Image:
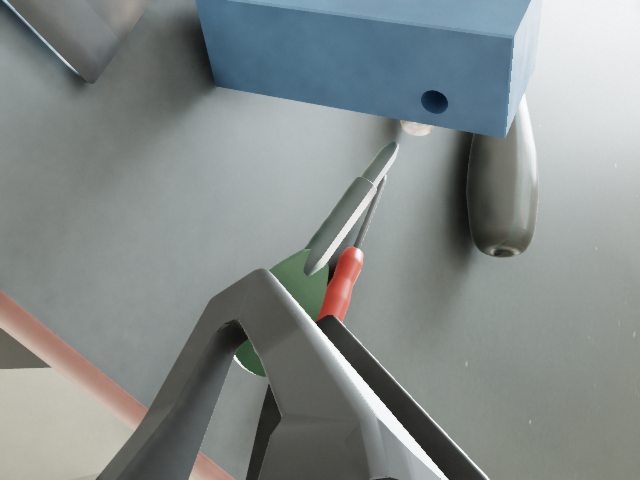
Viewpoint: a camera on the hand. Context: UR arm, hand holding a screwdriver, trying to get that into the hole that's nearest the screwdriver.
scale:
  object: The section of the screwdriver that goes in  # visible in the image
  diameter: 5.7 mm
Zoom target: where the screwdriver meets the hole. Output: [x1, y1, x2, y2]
[280, 20, 500, 240]
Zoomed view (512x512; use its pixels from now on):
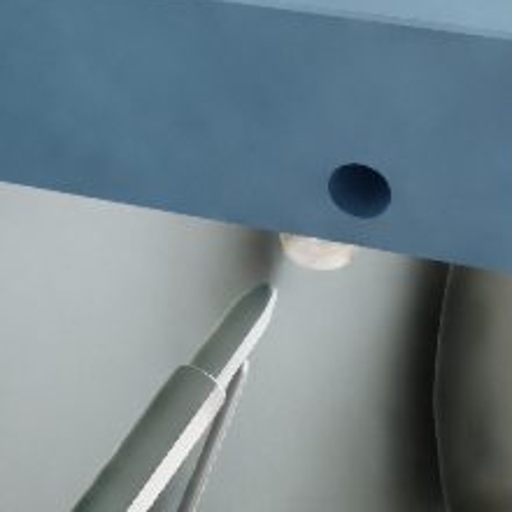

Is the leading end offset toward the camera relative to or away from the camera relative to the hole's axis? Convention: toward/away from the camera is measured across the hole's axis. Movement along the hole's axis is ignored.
Away

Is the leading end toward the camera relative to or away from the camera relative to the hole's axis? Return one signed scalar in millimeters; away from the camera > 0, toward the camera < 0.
6

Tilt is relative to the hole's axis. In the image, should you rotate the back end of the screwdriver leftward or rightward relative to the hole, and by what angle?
Rightward, 6°

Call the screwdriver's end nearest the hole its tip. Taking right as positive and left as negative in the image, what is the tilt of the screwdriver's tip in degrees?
6°

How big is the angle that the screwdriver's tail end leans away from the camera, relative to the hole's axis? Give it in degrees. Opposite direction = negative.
19
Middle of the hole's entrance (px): (359, 191)
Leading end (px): (269, 287)
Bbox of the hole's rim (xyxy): [328, 163, 391, 218]
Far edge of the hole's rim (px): (346, 213)
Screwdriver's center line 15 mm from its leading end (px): (186, 401)
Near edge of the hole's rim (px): (372, 168)
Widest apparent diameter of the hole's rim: 66 px
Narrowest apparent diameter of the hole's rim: 51 px
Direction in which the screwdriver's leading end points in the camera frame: [0.56, -0.77, 0.31]
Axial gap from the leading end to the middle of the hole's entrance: 11 mm
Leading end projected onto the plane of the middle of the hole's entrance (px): (307, 219)
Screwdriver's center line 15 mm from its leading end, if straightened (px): (214, 386)
